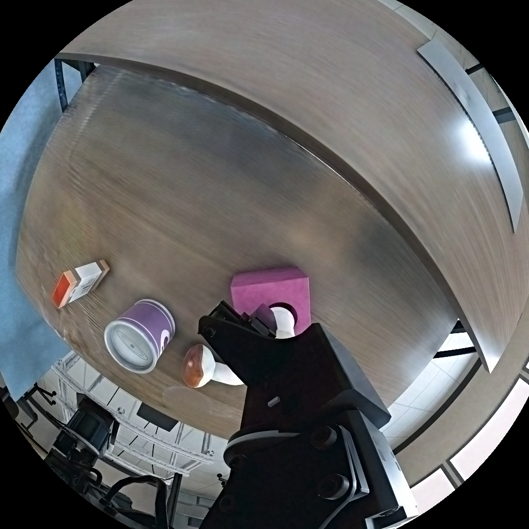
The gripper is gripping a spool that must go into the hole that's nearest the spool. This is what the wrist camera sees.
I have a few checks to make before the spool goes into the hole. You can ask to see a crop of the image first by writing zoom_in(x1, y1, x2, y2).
zoom_in(220, 260, 320, 360)
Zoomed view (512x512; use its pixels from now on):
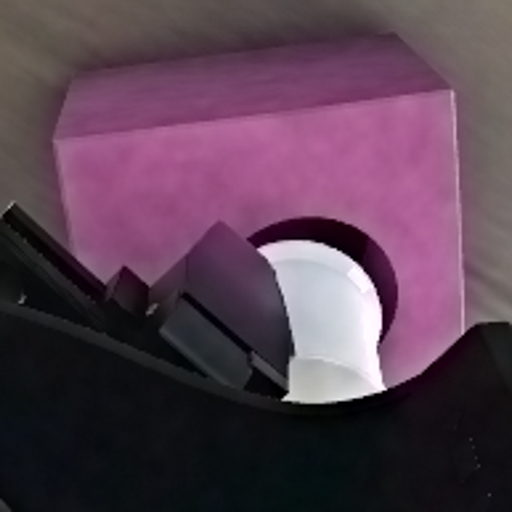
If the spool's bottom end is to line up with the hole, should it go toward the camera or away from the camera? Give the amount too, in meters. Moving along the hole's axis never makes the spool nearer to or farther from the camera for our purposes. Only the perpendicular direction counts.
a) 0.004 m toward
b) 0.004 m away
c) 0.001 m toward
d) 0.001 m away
c
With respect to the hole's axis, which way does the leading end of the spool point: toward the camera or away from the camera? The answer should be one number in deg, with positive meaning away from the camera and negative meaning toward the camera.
6.9
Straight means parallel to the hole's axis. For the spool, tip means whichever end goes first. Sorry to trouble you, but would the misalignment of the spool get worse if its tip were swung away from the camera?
Yes
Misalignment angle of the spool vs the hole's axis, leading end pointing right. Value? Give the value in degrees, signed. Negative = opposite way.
5.2
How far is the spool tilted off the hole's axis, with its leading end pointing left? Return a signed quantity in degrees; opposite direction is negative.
-5.2
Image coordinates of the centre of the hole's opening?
(305, 303)
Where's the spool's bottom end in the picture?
(295, 319)
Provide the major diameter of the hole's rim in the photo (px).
189 px
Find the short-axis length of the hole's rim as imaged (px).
164 px
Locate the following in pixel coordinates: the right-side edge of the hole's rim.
(396, 277)
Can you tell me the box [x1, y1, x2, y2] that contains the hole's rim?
[210, 217, 397, 383]
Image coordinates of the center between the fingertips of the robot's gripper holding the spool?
(289, 370)
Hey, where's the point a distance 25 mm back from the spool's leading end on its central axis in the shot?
(295, 381)
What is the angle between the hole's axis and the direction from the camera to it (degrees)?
28.0 degrees
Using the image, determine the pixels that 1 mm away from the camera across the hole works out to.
5.0
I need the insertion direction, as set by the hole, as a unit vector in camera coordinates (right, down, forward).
[-0.06, -0.20, 0.98]
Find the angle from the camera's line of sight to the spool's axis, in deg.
22.5 degrees
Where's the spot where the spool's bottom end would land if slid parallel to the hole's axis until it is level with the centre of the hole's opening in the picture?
(293, 313)
